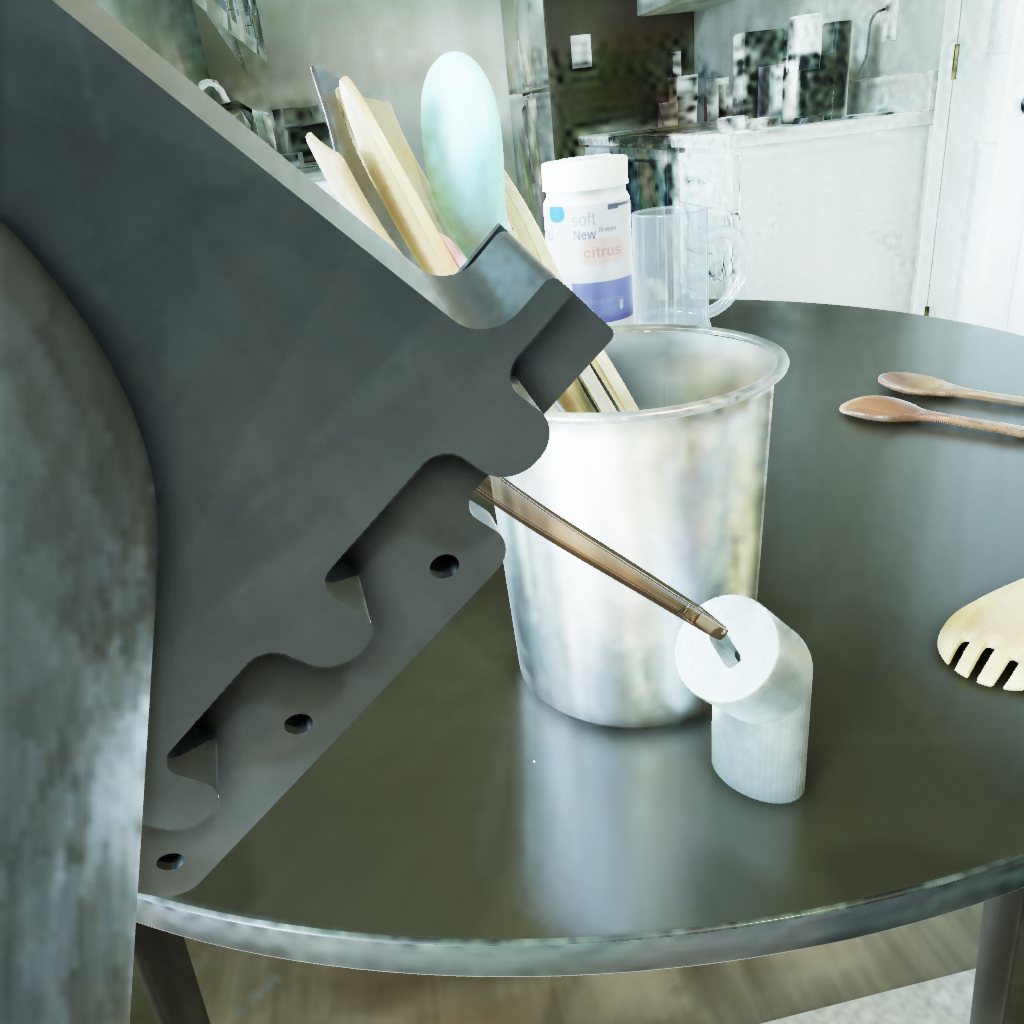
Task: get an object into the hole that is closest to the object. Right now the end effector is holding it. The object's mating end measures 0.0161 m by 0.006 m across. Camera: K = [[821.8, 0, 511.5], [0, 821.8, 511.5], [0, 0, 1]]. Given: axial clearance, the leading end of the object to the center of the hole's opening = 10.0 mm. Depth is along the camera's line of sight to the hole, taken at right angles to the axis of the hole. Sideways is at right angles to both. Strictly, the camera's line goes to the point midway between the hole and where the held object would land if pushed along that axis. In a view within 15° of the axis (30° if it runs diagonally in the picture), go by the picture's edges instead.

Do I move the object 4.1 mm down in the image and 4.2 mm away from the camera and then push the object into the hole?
No. That move goes the wrong way. Tilt the object's rear end 7 deg away from the camera, pivoting on its leading end. Twist it 17 deg clockwise, as seen from its rear end. Shift the object 4.1 mm down in the image and 4.2 mm towards the camera. Then slide it straight in.
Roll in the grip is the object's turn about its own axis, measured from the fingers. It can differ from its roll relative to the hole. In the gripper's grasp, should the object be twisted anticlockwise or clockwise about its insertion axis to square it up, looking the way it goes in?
Clockwise
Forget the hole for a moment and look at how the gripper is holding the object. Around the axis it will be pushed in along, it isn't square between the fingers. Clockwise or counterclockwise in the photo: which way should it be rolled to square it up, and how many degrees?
clockwise, 10 degrees
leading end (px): [710, 624]
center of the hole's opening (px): [724, 647]
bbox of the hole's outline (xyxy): [709, 627, 740, 667]
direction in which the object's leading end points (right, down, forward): [0.55, 0.33, 0.77]
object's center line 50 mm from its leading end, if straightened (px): [643, 577]
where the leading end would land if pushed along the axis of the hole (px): [722, 632]
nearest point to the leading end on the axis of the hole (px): [712, 639]
